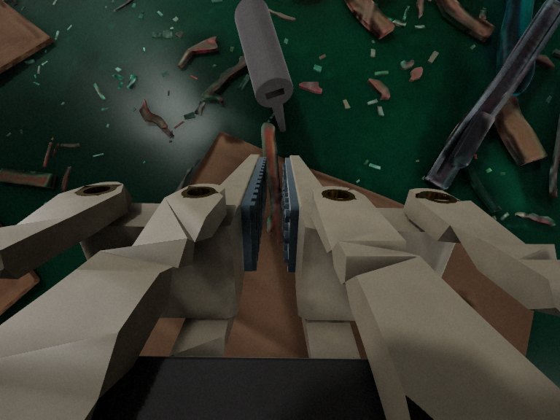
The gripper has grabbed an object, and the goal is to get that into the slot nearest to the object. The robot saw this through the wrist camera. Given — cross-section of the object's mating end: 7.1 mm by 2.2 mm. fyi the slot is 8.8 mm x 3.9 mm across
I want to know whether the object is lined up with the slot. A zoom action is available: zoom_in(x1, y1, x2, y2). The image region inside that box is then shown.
zoom_in(200, 60, 340, 200)
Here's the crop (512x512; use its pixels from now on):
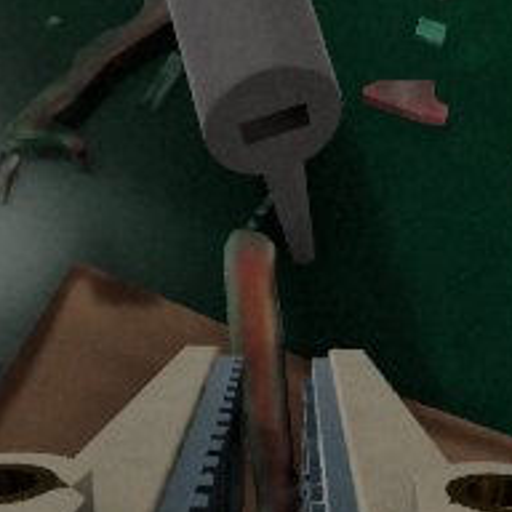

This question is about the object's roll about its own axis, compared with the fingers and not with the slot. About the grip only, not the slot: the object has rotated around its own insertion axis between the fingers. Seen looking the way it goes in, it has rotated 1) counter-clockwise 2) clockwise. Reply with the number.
1

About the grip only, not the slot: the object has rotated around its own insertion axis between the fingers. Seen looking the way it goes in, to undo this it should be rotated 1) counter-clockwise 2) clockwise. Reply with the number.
2

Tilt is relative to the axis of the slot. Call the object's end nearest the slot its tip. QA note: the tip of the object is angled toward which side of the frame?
Right

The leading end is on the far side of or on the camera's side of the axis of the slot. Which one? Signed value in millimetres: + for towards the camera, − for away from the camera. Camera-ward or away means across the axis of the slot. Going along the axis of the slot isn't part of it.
-6.8

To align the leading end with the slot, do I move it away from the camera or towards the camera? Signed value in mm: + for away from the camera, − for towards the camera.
-6.8

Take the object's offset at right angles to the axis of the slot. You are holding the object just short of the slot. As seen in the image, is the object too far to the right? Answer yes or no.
No

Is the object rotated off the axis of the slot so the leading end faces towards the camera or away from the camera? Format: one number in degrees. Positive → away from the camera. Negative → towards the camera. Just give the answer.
-10
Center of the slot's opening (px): [274, 124]
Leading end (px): [245, 230]
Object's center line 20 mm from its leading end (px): [261, 380]
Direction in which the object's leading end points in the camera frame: [-0.11, -0.99, 0.05]
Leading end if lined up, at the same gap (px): [290, 180]
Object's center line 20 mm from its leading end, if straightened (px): [282, 365]
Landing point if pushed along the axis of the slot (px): [231, 177]
